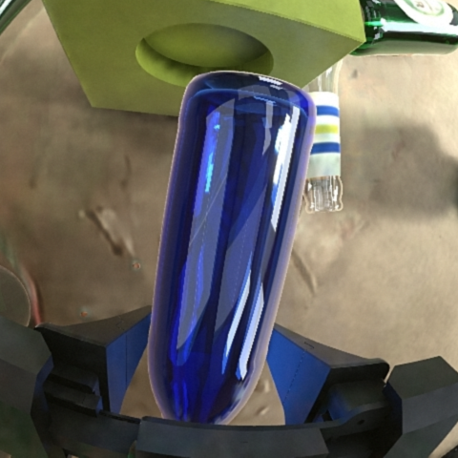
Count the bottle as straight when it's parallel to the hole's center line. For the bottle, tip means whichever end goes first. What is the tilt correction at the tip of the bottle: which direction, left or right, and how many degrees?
Left, 7°
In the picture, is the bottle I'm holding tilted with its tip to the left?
No
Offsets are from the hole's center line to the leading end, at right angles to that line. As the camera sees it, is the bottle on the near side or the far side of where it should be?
the far side
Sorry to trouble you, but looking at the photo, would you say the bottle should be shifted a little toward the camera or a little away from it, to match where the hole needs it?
toward
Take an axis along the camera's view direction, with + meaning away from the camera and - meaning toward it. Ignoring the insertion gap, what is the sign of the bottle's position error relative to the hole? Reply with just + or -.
+
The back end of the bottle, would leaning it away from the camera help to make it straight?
No
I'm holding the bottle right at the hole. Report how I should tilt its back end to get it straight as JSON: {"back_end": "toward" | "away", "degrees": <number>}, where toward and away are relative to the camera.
{"back_end": "toward", "degrees": 11}
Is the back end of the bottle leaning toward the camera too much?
No
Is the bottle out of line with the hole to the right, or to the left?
right
